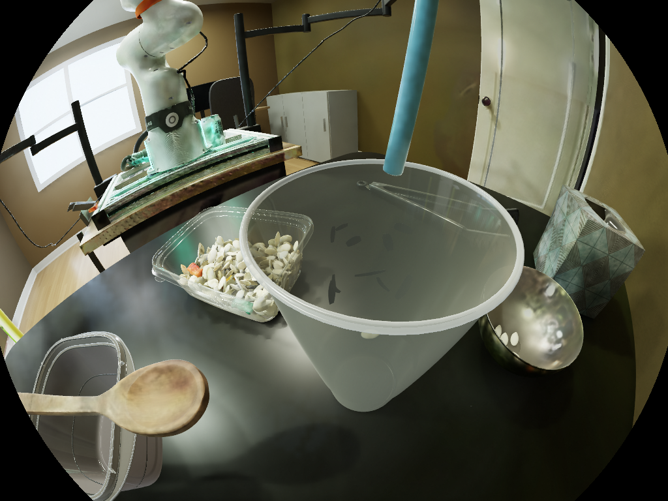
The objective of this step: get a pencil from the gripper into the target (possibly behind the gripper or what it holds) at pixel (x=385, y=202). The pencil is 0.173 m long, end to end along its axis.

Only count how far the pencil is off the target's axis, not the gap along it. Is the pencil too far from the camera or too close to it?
Too far from the camera, by 3.6 mm.
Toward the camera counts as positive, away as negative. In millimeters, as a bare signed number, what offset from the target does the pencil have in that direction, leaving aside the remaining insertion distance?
-3.6
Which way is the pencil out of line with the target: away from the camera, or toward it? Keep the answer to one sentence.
It is out of line away from the camera.
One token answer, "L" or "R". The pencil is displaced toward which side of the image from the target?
R
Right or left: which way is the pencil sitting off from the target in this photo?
right
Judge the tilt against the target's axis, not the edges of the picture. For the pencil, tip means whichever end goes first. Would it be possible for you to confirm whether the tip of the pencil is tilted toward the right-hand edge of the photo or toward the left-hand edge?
It is tilted toward the left-hand edge.
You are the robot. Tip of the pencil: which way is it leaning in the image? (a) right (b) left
b
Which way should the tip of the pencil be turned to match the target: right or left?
Right
